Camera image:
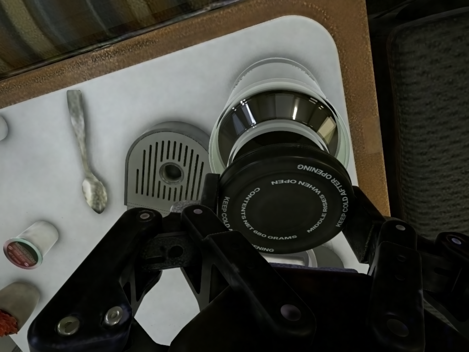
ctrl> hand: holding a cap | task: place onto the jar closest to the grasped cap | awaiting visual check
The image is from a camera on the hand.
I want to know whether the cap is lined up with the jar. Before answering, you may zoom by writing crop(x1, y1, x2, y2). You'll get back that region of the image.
crop(190, 110, 410, 330)
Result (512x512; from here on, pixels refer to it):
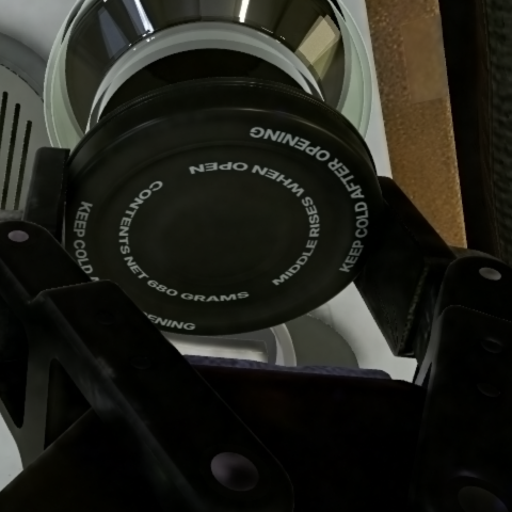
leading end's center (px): [213, 206]
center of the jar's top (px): [207, 160]
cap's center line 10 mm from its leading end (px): [218, 240]
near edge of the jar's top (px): [199, 38]
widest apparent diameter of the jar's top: 252 px
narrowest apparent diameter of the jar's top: 224 px
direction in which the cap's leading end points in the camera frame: [0.02, -0.64, 0.77]
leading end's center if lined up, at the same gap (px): [210, 205]
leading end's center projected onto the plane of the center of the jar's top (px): [210, 161]

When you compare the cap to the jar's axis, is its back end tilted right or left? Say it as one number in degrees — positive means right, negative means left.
2.6

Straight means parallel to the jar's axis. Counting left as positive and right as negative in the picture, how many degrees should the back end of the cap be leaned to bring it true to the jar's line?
2.6°

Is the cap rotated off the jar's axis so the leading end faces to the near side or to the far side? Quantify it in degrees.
near side, 14.2 deg
